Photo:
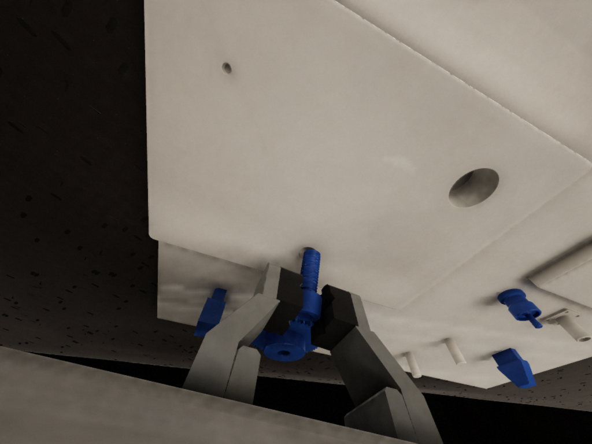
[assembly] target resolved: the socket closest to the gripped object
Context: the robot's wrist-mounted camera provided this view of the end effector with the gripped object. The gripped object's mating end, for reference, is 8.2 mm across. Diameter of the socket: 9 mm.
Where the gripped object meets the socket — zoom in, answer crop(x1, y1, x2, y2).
crop(260, 200, 370, 310)
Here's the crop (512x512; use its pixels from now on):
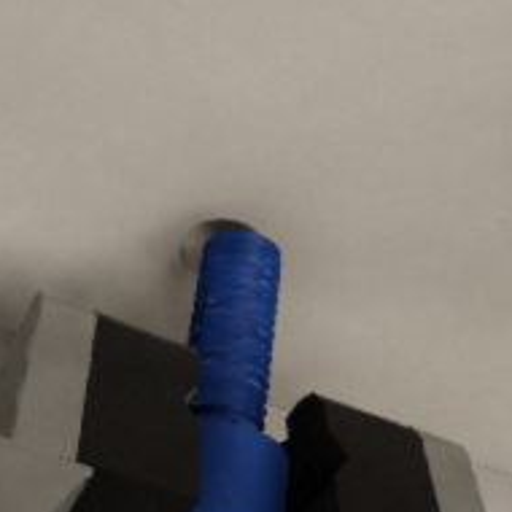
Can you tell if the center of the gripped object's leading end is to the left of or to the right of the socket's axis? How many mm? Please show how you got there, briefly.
Leading end at (242, 253), socket at (221, 251)
Gap along the axis ≈ 3.7 mm
Pushed straight in, it lands at (241, 228)
Its miss has a component of 20.5 px right
Scale that way ≈ 9.38 px/mm
Offset = 20.5 / 9.38 = 2.2 mm
=> Right, 2.2 mm
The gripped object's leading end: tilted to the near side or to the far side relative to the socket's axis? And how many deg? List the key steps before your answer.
If it were straight, the gripped object would be seen about 46° from end-on
It's seen about 57° from end-on
Its back end leans 57 - 46 = 11° to the far side, so its leading end points to the near side
=> Near side, 11 degrees
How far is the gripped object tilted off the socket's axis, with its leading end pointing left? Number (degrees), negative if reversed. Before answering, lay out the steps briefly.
Leading end at (242, 253)
20 mm back along its center line: (216, 443)
If it were straight, that would be at (250, 422)
The difference has a component of 34.6 px left
At about 11.49 px/mm, that's 34.6 / 11.49 = 3.0 mm
Its back end leans asin(3.0 / 20) = 9° that way, so its leading end points right
=> -9
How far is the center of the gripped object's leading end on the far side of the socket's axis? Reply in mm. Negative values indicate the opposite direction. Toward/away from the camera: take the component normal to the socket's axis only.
-3.3
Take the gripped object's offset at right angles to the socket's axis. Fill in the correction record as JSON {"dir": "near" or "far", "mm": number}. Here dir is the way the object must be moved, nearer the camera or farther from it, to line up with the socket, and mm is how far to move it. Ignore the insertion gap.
{"dir": "far", "mm": 3.3}
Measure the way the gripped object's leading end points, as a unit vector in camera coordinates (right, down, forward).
[0.17, -0.74, 0.65]
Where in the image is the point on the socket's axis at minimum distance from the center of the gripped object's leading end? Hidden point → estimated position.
(222, 276)
